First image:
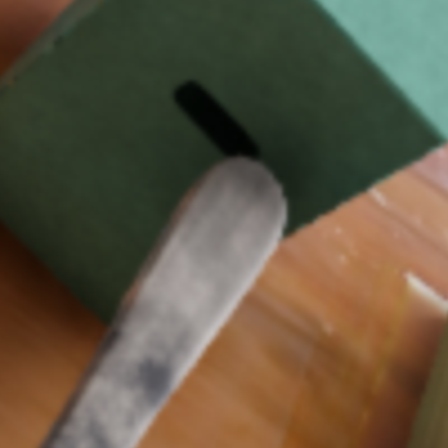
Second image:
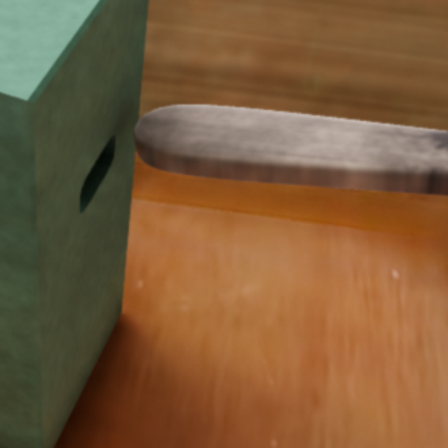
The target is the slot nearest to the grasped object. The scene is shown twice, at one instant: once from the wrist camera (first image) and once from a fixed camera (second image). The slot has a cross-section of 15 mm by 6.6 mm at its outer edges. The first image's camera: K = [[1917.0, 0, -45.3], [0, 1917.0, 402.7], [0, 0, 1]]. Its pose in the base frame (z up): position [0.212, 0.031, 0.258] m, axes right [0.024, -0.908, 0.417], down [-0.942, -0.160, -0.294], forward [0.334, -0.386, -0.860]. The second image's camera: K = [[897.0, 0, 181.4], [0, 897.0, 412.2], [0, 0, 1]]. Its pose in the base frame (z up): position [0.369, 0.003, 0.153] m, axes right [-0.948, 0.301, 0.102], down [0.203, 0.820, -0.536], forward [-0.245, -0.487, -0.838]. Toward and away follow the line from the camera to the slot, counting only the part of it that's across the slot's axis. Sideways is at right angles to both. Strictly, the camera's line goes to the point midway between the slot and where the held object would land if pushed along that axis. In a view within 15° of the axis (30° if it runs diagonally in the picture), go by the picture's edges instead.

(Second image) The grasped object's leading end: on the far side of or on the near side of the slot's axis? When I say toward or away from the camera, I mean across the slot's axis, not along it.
Far side

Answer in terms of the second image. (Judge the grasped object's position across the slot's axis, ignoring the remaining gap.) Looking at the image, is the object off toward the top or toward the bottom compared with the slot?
It's off toward the top of the image.

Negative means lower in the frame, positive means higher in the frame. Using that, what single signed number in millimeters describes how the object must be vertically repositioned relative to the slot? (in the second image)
-7.6 mm

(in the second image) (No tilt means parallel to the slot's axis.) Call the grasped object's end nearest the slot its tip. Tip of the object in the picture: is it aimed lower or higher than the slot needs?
lower

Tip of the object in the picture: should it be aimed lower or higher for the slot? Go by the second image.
higher

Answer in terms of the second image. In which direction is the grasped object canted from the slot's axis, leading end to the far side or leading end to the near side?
Far side
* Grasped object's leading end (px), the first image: (258, 177)
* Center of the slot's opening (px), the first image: (217, 124)
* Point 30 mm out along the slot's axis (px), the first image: (106, 259)
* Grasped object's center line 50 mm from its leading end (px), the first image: (124, 386)
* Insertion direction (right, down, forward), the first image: [0.55, -0.67, 0.50]
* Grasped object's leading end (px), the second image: (137, 133)
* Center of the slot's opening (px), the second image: (98, 173)
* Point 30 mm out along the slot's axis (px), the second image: (281, 231)
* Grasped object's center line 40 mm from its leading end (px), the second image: (391, 158)
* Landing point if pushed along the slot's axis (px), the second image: (118, 128)
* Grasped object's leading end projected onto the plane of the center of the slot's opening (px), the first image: (269, 163)

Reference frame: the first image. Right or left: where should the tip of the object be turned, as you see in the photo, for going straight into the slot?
right

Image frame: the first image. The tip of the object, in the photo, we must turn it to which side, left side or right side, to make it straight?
right
